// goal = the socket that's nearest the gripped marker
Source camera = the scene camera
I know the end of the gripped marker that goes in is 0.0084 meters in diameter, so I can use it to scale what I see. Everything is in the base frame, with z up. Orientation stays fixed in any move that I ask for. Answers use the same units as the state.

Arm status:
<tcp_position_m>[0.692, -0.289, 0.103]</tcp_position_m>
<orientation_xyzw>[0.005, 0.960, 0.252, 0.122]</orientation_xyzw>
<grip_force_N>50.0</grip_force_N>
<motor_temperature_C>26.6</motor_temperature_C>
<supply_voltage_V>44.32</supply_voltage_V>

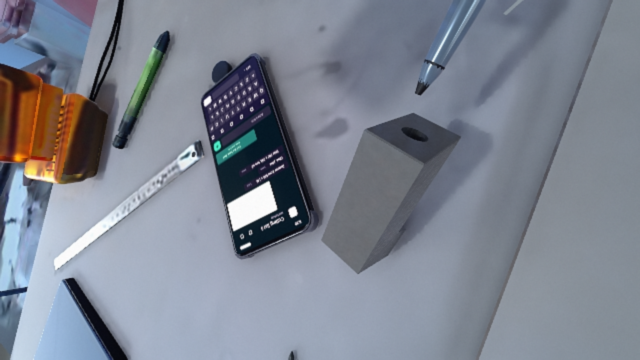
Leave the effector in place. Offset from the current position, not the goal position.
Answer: [0.000, 0.000, 0.000]
